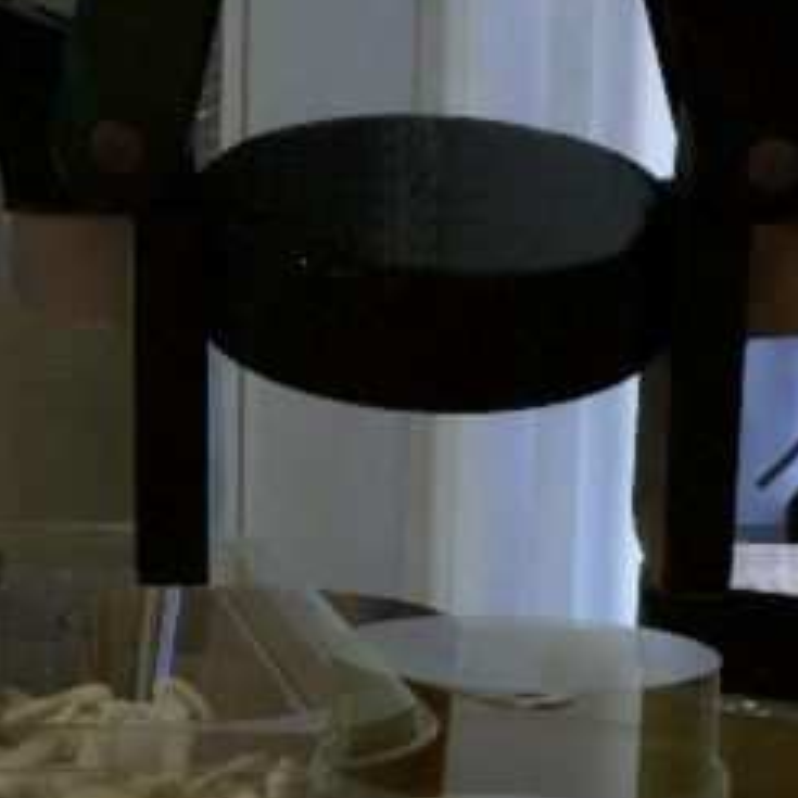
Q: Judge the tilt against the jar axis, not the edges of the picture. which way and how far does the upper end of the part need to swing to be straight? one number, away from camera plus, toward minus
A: +20°
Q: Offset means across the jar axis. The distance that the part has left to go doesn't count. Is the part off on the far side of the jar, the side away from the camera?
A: No
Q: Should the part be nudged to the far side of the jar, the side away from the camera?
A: Yes
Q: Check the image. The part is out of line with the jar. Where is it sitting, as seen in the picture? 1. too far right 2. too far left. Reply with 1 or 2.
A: 2
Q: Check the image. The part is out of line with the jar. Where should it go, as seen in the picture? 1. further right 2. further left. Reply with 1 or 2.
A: 1
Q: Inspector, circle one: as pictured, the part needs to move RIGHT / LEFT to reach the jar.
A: Right
